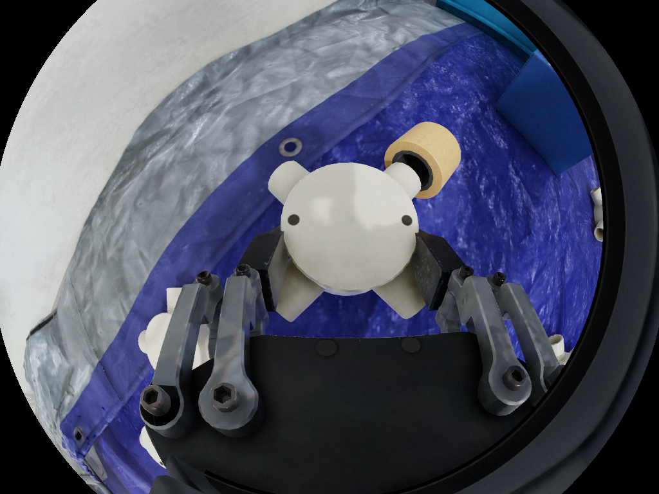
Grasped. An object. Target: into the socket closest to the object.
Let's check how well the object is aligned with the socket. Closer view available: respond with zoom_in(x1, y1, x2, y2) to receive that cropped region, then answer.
zoom_in(320, 130, 480, 290)
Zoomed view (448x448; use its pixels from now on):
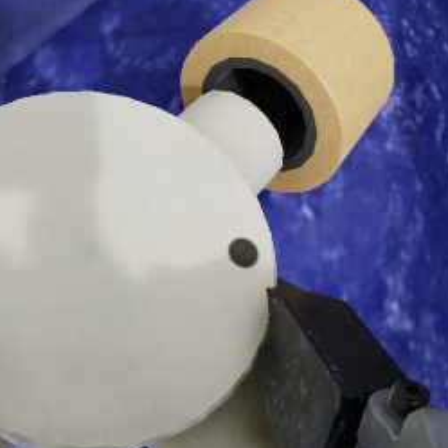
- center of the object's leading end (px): (239, 134)
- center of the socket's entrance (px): (257, 116)
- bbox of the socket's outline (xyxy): [211, 68, 305, 162]
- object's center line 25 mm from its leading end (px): (172, 200)
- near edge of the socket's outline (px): (285, 87)
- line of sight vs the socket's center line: 44°
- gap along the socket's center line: 7 mm
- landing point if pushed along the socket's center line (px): (253, 119)
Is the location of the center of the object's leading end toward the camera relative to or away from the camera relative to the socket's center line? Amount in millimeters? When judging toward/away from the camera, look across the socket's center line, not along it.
away, 2 mm
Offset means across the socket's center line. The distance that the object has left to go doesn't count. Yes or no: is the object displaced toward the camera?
No
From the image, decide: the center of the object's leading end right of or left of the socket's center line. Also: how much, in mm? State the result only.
0 mm
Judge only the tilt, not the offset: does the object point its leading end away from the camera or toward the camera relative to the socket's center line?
toward
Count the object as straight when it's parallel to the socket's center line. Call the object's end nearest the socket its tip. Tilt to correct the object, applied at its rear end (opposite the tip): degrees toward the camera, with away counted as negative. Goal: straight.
7°
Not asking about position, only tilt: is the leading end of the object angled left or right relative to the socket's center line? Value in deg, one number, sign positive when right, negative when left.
1
